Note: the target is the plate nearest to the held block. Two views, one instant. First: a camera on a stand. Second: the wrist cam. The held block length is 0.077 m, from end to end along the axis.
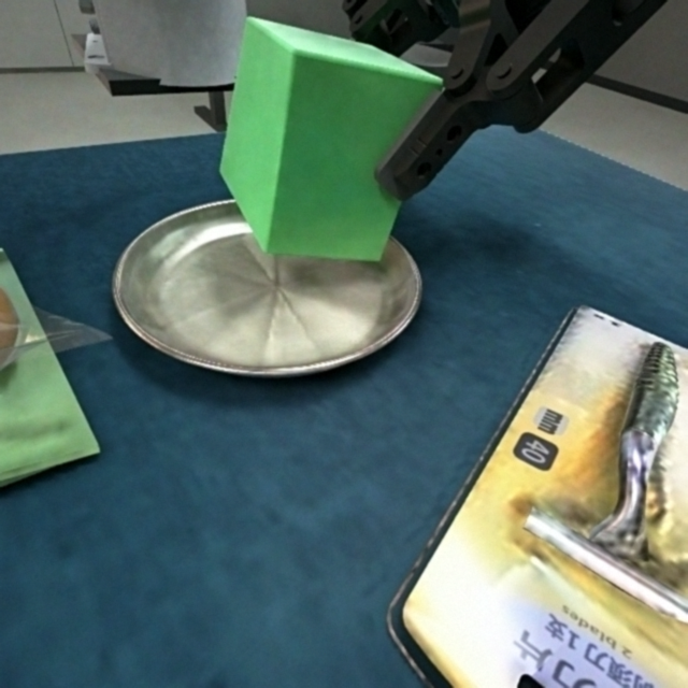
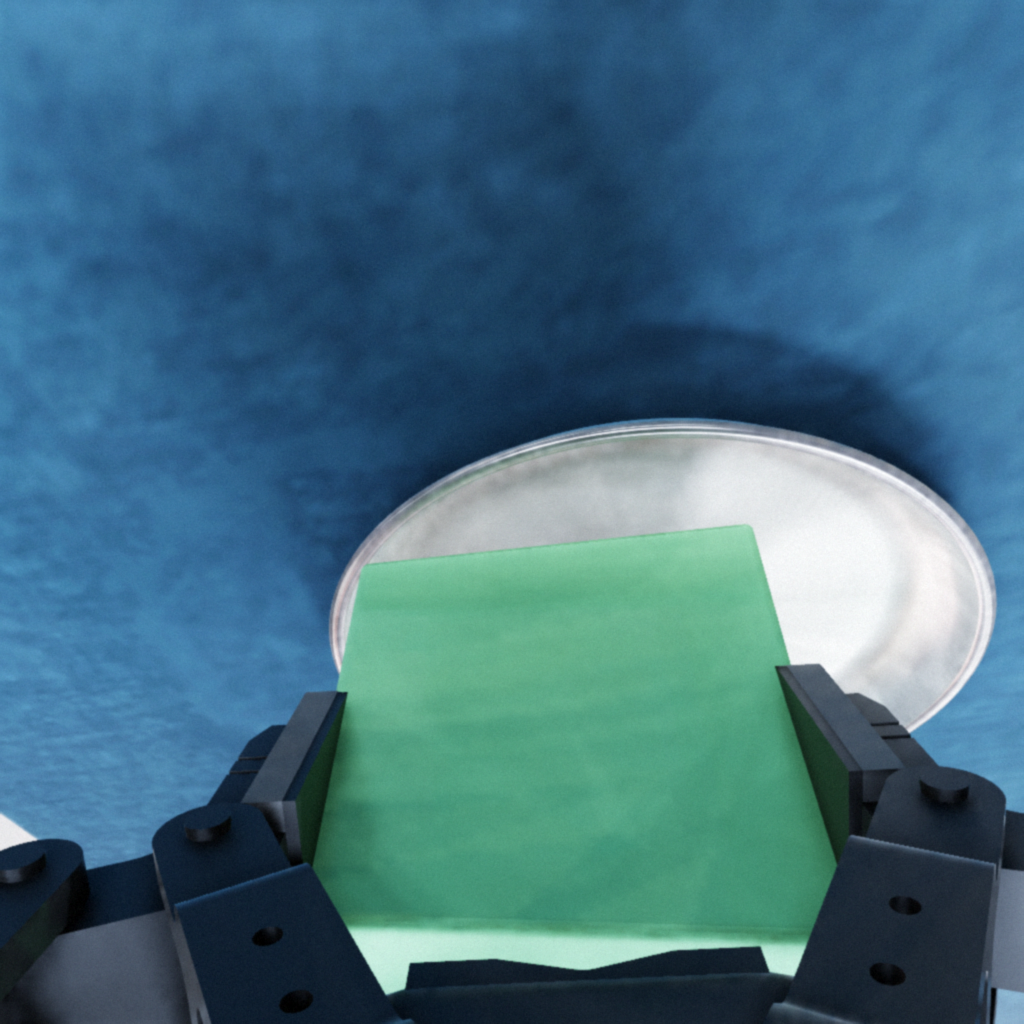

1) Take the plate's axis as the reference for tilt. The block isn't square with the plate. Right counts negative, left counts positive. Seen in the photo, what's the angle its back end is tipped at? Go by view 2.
-4°
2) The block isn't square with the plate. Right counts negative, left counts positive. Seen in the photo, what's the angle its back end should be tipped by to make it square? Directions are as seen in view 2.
4°
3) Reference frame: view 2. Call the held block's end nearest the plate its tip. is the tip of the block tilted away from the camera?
yes
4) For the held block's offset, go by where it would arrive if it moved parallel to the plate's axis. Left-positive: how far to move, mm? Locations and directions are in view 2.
-17.8 mm
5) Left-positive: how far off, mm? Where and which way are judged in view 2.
17.8 mm
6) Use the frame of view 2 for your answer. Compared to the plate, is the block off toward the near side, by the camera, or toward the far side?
Toward the near side, 18.6 mm.
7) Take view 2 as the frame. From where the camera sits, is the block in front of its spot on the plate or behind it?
in front
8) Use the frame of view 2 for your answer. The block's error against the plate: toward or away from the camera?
Toward
